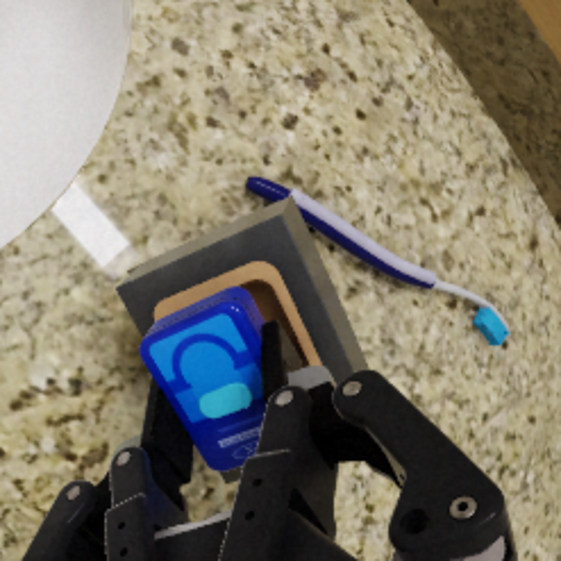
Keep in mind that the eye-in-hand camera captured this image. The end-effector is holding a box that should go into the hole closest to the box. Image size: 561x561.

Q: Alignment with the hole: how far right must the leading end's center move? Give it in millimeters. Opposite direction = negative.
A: 5.2
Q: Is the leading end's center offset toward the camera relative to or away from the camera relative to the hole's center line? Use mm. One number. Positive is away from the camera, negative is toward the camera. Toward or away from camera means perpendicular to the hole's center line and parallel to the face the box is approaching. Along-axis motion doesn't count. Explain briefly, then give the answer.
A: Leading end at (232, 370), hole at (249, 366)
Gap along the axis ≈ 16.6 mm
Pushed straight in, it lands at (241, 349)
Its miss has a component of 12.0 px toward the camera
Scale that way ≈ 2.35 px/mm
Offset = 12.0 / 2.35 = 5.1 mm
Final answer: -5.1
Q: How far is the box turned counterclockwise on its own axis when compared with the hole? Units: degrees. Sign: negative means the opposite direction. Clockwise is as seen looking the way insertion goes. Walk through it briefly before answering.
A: Across its leading end, its midline runs from (185, 388) to (281, 350)
Matched to the hole, that would run from (185, 387) to (281, 351)
So it's rolled about 1° counterclockwise
Final answer: 1
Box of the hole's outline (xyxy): [162, 273, 333, 445]
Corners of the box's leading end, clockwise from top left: (147, 323), (244, 279), (314, 415), (221, 448)
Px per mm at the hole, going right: 2.7
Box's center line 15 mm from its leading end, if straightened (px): (222, 391)
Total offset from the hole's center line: 7.3 mm
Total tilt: 3°
